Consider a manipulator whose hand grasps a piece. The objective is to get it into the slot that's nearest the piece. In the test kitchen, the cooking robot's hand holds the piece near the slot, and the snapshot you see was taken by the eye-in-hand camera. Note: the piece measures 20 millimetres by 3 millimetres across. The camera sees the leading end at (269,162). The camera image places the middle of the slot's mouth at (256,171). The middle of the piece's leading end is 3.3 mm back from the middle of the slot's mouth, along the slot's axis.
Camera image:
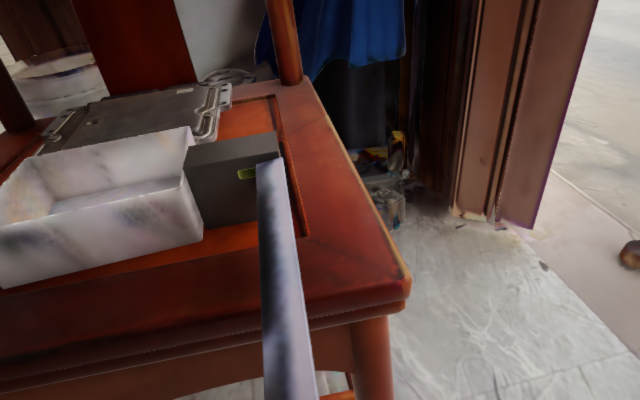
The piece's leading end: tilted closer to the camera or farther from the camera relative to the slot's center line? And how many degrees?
closer, 1.8°
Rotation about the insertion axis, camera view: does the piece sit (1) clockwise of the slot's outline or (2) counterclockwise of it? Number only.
2
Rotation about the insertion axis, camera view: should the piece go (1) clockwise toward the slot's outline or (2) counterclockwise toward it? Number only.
1
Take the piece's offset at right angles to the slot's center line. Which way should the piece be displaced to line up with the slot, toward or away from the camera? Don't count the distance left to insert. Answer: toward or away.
away
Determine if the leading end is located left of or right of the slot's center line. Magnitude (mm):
right, 9.6 mm
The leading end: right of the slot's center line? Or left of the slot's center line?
right
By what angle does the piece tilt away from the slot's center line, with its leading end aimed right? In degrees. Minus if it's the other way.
-0.2
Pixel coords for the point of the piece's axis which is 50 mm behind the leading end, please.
(273,205)
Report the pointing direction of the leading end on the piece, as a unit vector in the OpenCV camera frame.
[-0.15, -0.59, 0.79]
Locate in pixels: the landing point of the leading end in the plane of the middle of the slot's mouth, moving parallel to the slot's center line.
(269,160)
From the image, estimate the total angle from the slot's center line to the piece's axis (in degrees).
1.8°
